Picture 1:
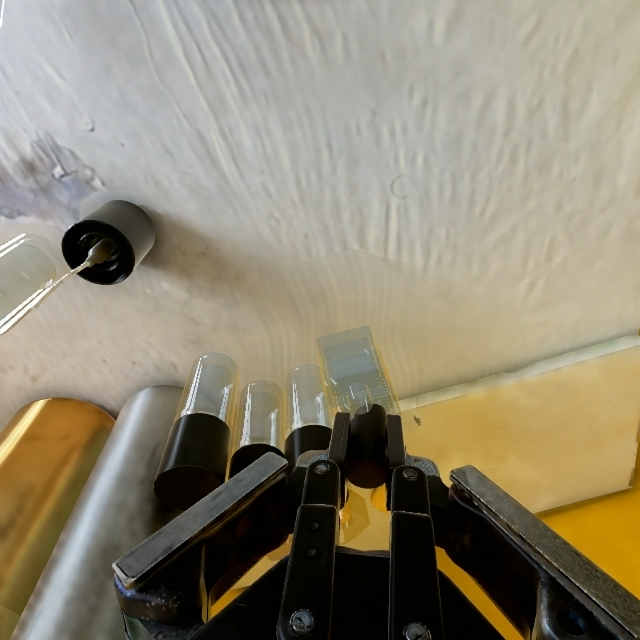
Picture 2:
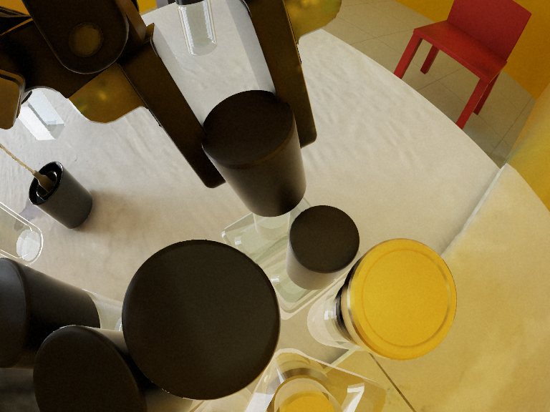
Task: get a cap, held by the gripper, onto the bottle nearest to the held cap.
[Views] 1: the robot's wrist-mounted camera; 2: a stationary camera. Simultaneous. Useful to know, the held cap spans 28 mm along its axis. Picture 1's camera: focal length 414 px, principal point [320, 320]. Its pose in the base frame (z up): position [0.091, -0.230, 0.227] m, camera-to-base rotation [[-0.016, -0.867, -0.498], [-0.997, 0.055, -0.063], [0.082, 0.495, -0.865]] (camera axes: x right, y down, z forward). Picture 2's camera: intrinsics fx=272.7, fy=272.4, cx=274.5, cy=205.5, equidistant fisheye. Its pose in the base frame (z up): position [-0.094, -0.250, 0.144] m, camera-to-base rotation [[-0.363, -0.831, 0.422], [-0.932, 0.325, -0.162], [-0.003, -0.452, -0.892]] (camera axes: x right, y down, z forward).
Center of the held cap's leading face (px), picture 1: [367, 428]
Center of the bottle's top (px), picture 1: [361, 405]
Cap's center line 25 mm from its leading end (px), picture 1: [366, 470]
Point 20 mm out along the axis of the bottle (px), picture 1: [367, 433]
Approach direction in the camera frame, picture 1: [-0.08, -0.50, 0.86]
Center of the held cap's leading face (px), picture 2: [271, 184]
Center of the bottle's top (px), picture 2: [271, 211]
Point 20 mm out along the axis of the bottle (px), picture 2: [270, 179]
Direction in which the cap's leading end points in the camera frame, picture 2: [0.18, 0.37, 0.91]
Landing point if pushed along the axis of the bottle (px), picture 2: [272, 211]
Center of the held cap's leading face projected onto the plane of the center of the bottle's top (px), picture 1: [361, 405]
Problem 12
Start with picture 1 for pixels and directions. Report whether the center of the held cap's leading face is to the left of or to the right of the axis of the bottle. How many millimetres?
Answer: Right, 0.3 mm
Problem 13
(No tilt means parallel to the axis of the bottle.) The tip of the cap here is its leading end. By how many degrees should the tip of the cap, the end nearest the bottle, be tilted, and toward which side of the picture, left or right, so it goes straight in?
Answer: 11° to the left
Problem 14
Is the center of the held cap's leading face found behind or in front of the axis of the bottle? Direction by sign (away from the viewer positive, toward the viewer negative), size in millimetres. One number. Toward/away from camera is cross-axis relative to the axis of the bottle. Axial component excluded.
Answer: 0.1
